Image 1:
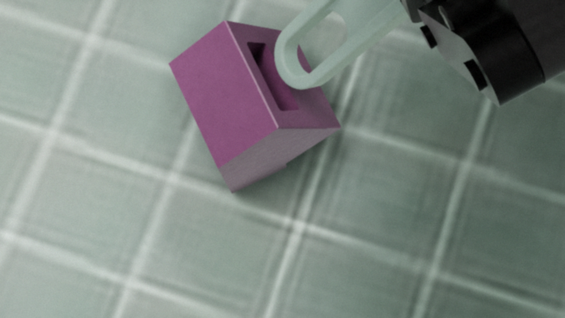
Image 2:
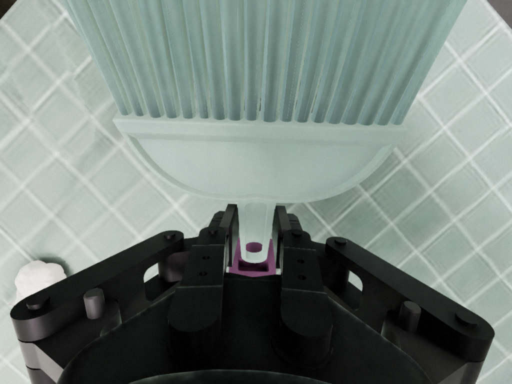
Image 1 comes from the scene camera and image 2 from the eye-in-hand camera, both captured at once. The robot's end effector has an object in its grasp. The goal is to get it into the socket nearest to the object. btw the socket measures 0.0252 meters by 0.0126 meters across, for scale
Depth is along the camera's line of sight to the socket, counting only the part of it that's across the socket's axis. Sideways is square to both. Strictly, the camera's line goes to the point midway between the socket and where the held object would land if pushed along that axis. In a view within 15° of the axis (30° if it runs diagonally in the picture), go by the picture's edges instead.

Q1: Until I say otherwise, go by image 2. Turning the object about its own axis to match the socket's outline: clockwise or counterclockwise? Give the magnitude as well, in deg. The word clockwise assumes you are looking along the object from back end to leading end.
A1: 1° counterclockwise
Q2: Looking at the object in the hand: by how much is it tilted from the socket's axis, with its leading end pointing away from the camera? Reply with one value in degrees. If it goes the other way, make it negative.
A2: 12
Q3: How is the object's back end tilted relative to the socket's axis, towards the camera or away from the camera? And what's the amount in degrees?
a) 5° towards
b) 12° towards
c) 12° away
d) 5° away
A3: b
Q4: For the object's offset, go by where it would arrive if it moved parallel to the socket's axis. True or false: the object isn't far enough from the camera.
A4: False
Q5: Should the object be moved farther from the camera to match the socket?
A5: No
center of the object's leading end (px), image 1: (284, 72)
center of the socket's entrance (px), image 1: (273, 76)
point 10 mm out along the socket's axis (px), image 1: (297, 58)
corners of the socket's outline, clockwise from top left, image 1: (245, 40), (266, 43), (300, 111), (279, 110)
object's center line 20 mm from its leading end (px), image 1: (326, 36)
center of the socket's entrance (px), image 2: (253, 264)
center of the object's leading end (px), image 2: (253, 258)
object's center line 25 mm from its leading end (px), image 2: (254, 243)
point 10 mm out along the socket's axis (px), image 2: (253, 256)
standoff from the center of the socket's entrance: 2 mm
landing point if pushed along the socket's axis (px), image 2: (253, 260)
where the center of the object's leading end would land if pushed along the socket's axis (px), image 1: (279, 76)
